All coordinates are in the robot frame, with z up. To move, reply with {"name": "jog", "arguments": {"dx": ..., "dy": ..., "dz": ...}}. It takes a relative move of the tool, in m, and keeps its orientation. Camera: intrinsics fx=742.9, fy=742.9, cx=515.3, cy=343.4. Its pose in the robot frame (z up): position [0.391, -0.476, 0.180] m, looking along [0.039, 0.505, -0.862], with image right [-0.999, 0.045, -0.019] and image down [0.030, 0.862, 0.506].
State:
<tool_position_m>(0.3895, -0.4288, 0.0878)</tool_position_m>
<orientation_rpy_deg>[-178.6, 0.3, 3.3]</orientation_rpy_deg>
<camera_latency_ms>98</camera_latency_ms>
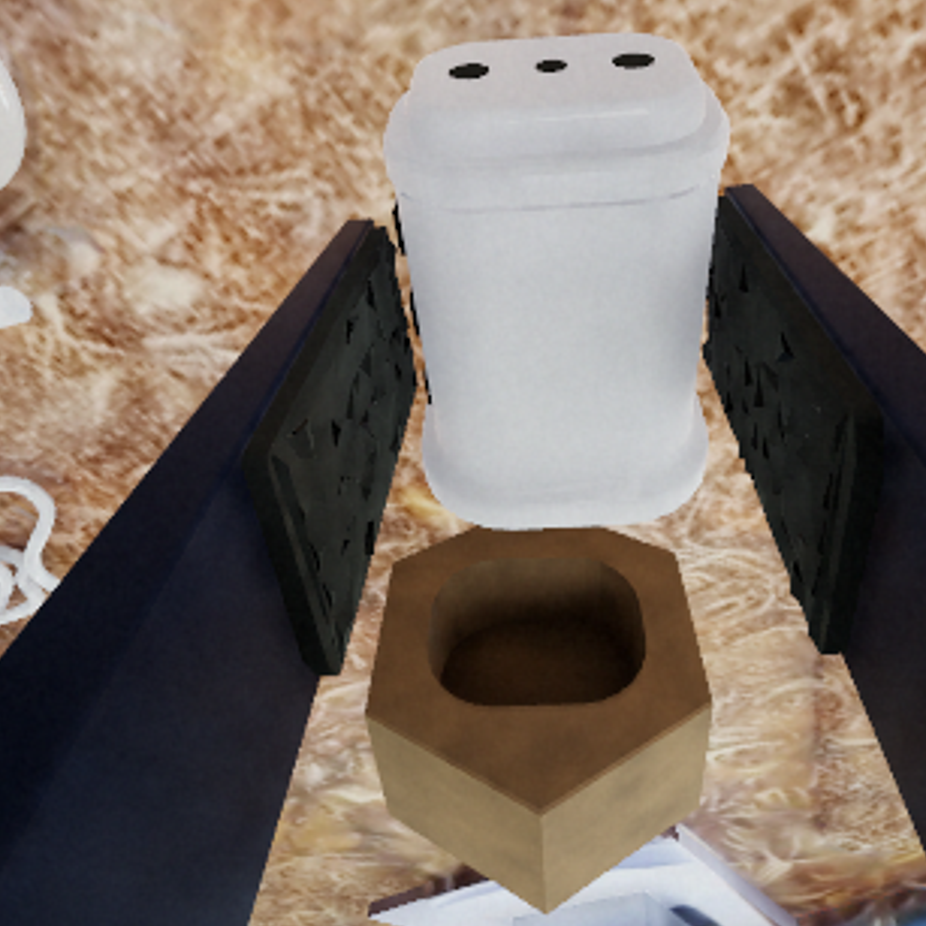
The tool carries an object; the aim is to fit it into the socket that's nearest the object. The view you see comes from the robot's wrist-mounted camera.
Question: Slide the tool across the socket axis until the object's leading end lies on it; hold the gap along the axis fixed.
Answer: {"name": "jog", "arguments": {"dx": 0.0062, "dy": 0.0000, "dz": -0.0138}}
